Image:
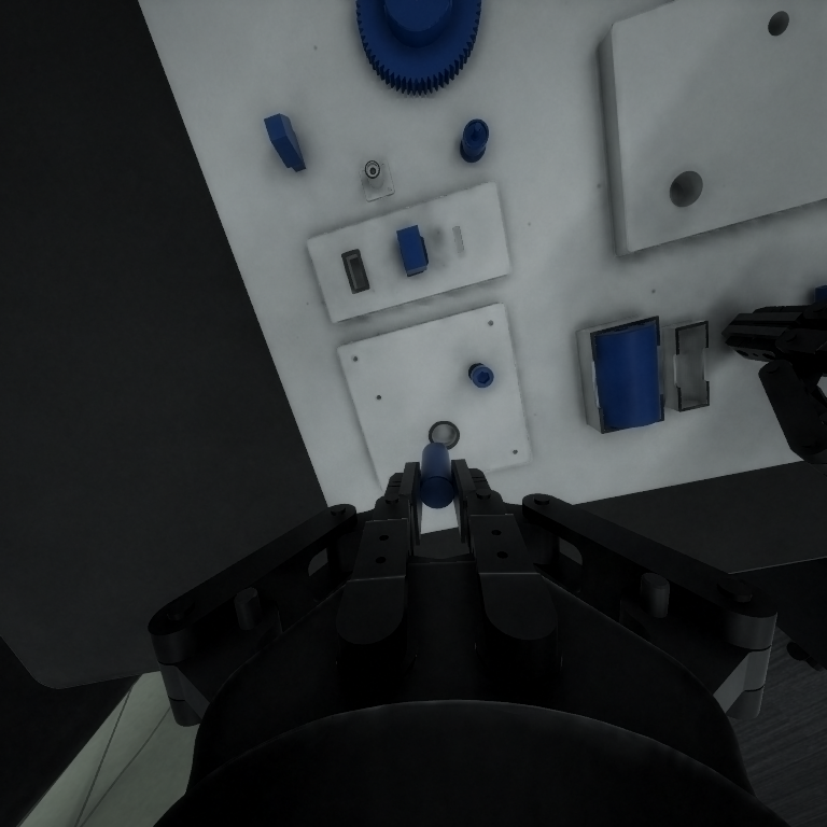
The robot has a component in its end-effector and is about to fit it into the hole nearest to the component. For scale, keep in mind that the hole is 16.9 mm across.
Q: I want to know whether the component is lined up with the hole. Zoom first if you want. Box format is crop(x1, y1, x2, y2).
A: crop(380, 410, 500, 530)
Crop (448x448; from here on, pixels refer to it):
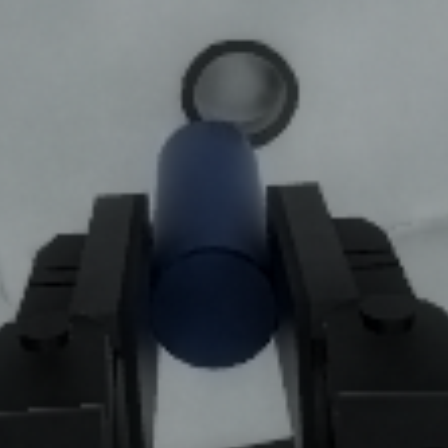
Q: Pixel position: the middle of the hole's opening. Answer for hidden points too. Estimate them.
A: [240, 95]
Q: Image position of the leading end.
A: [207, 167]
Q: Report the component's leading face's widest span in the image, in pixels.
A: 101 px
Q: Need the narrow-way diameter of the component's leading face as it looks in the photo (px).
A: 95 px
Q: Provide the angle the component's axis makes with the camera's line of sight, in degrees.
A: 20°
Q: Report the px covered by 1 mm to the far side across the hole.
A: 5.0
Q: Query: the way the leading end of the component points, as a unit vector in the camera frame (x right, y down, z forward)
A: [0.05, -0.21, 0.98]
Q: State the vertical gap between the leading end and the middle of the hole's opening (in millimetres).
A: 34 mm
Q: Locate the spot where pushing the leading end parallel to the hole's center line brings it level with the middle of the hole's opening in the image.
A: [204, 94]
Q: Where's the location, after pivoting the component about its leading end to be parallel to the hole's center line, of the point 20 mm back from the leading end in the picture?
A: [209, 223]
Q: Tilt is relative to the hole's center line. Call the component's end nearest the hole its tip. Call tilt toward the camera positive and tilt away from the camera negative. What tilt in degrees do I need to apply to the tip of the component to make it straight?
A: +4°
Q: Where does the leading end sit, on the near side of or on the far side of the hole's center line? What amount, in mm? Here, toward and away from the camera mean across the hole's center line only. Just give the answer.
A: near side, 1 mm
